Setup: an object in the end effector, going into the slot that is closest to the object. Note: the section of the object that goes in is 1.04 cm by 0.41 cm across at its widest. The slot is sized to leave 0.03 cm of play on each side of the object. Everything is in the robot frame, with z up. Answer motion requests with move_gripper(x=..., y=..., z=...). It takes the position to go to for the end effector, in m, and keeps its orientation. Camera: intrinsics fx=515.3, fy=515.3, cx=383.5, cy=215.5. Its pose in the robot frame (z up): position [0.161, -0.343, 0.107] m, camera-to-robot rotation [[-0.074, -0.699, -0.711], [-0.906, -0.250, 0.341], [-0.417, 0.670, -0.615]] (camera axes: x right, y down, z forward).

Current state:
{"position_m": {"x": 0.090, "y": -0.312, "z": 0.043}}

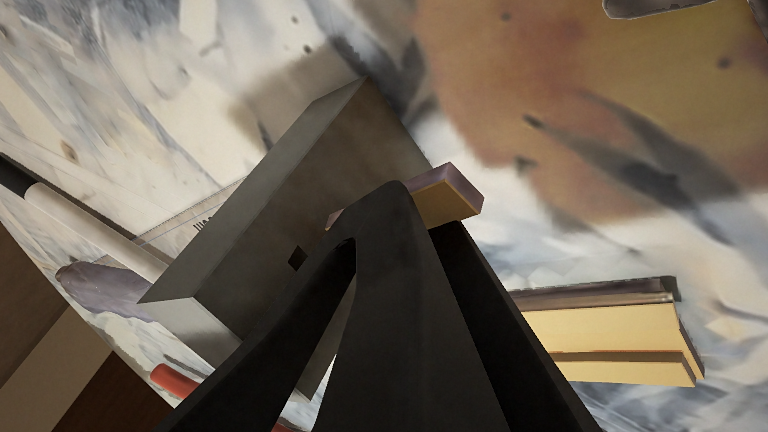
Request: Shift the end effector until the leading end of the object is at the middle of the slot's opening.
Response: move_gripper(x=0.088, y=-0.309, z=0.052)
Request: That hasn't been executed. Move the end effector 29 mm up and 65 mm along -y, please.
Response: move_gripper(x=0.090, y=-0.377, z=0.072)
